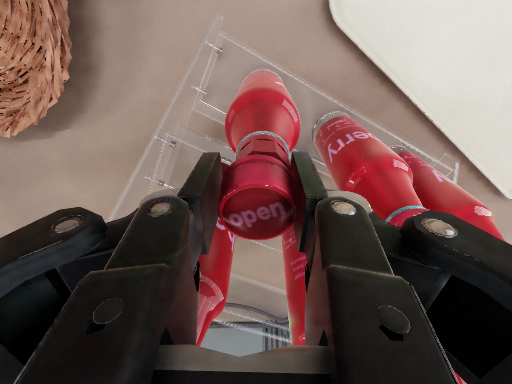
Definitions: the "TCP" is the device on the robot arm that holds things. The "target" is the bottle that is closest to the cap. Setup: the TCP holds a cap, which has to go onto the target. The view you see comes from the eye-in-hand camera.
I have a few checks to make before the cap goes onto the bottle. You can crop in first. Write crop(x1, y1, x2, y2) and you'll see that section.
crop(180, 130, 300, 250)
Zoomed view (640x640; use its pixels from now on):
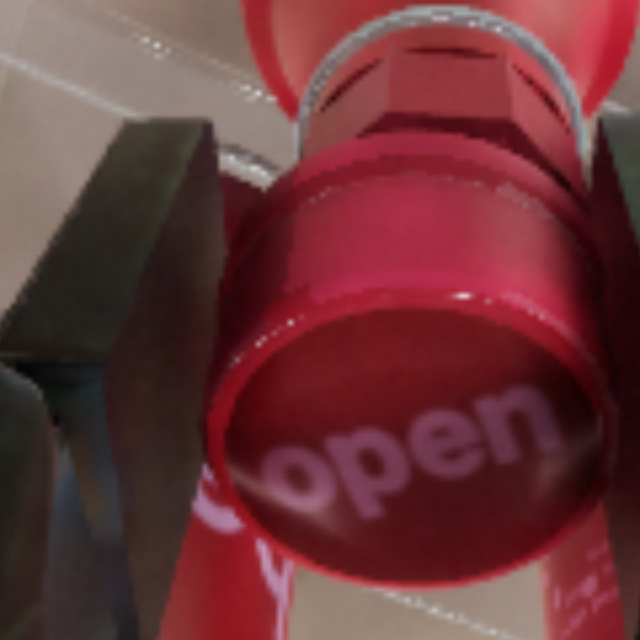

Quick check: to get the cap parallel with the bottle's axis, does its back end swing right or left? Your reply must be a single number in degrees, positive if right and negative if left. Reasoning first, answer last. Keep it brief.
Leading end at (413, 302)
10 mm back along its center line: (413, 385)
If it were straight, that would be at (411, 377)
The difference has a component of 2.0 px right
At about 14.35 px/mm, that's 2.0 / 14.35 = 0.1 mm
Its back end leans asin(0.1 / 10) = 1° that way, so its leading end points left
=> -1

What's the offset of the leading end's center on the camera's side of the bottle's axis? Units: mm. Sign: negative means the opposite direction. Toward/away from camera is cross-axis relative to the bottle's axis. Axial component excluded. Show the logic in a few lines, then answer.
Leading end at (413, 302), bottle at (438, 250)
Gap along the axis ≈ 3.3 mm
Pushed straight on, it lands at (414, 279)
Its miss has a component of 30.1 px farther from the camera
Scale that way ≈ 11.1 px/mm
Offset = 30.1 / 11.1 = 2.7 mm
=> -2.7

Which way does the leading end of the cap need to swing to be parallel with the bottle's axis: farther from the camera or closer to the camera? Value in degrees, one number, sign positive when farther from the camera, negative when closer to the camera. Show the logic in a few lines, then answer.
If it were straight, the cap would be seen about 32° from end-on
It's seen about 36° from end-on
Its back end leans 36 - 32 = 4° farther from the camera, so its leading end points closer to the camera
=> 4

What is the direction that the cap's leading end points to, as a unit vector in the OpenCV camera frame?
[0.01, -0.60, 0.80]

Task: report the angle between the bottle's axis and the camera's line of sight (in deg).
29 deg

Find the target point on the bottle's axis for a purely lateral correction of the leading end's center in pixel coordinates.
(438, 271)
